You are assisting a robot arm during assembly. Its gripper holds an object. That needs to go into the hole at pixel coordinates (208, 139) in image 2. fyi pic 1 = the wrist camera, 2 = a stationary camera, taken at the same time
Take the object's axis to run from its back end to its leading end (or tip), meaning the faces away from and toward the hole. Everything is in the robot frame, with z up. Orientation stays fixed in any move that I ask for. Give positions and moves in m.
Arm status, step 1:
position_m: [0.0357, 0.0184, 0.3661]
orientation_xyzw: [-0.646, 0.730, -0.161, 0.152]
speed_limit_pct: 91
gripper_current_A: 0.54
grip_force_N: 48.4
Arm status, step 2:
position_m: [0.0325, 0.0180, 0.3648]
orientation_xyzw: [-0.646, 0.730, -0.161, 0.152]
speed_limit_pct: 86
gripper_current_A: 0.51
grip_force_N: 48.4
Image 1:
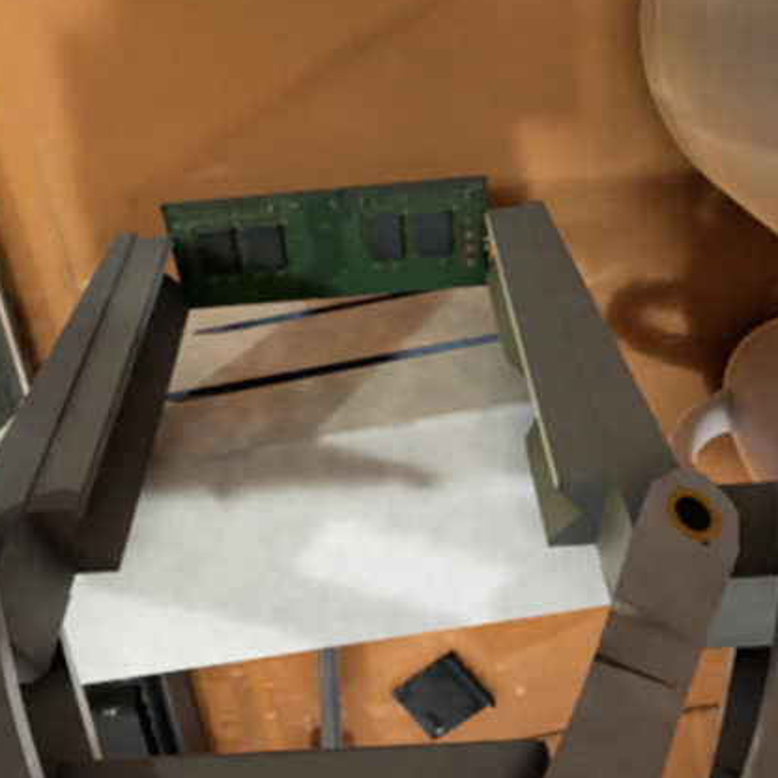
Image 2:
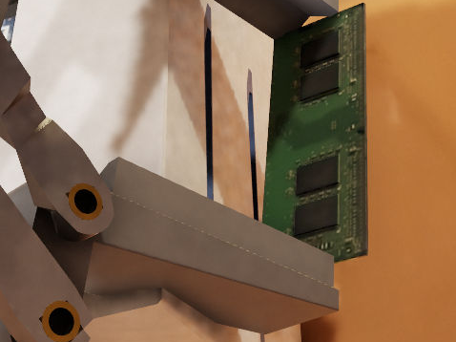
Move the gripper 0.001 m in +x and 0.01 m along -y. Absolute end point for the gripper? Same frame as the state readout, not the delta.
[0.0335, 0.0080, 0.3648]
